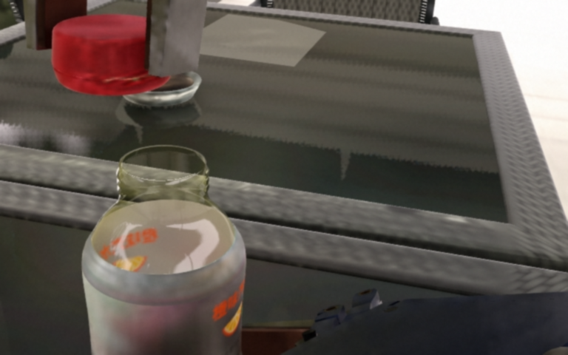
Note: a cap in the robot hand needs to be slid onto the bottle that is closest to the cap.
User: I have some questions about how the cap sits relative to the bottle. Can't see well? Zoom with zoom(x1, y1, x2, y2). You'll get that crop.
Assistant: zoom(0, 0, 300, 300)
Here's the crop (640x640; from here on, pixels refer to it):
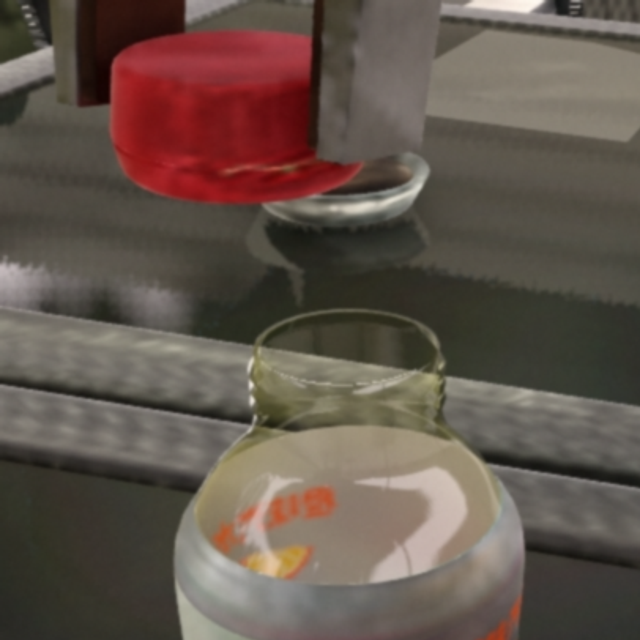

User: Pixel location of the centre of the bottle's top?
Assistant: (347, 345)

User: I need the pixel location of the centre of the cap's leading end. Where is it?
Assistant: (245, 167)

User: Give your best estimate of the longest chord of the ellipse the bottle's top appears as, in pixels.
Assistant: 187

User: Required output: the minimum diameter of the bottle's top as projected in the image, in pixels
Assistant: 78

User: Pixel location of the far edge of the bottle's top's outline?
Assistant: (343, 308)

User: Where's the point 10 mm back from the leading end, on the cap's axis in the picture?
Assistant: (241, 105)

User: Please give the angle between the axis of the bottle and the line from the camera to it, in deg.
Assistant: 65

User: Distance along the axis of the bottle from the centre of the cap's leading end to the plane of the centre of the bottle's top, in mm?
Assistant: 25.8 mm

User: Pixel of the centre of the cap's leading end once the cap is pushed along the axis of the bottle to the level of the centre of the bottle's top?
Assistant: (254, 315)

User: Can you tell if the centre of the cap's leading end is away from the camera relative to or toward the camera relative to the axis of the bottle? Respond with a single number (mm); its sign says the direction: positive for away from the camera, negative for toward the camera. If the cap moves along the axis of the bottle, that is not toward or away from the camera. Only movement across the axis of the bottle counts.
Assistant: 13.3

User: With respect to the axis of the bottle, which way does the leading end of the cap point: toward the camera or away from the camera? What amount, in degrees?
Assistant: 0°

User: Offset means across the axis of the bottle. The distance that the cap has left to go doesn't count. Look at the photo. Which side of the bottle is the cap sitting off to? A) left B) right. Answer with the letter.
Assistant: A

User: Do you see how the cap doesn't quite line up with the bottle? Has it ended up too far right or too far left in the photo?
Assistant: It's ended up too far left.
